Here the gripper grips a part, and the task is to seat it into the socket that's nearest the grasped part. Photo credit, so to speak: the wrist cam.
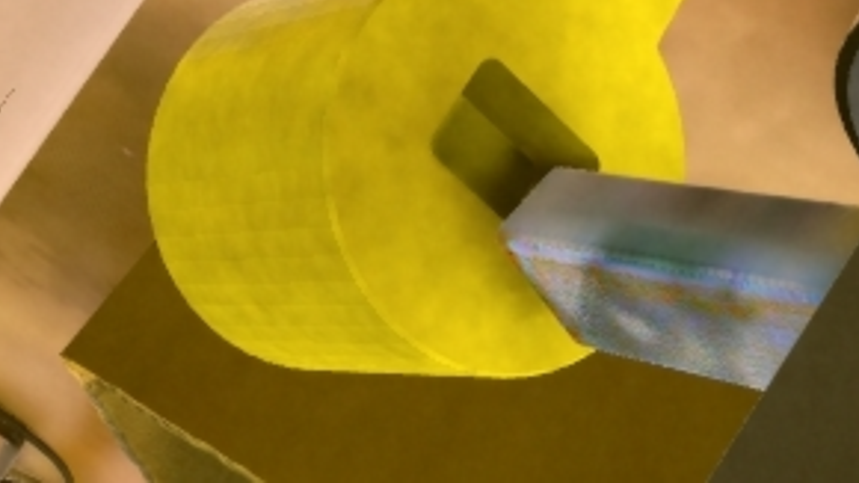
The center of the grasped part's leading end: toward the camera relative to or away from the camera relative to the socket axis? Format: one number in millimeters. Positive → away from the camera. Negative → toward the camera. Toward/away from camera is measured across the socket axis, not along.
0.4

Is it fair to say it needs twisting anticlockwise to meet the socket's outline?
Yes

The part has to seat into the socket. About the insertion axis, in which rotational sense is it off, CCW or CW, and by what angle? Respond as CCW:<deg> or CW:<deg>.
CW:8

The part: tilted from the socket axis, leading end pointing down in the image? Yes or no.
No

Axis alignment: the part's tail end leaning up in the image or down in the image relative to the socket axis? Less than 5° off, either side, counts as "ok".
Down
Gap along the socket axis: 5.4 mm
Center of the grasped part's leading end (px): (564, 255)
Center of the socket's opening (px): (517, 155)

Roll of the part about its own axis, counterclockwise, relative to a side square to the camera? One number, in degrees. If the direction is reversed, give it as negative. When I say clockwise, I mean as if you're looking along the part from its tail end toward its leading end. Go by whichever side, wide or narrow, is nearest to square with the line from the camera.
-36
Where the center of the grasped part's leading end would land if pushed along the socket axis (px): (527, 256)

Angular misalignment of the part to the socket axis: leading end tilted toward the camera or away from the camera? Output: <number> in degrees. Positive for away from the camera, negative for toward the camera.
2

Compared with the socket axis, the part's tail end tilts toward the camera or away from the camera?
Toward
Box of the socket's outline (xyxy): [424, 50, 605, 260]
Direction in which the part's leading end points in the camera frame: [-0.60, 0.01, 0.80]
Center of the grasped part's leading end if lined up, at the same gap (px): (554, 151)
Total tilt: 7°
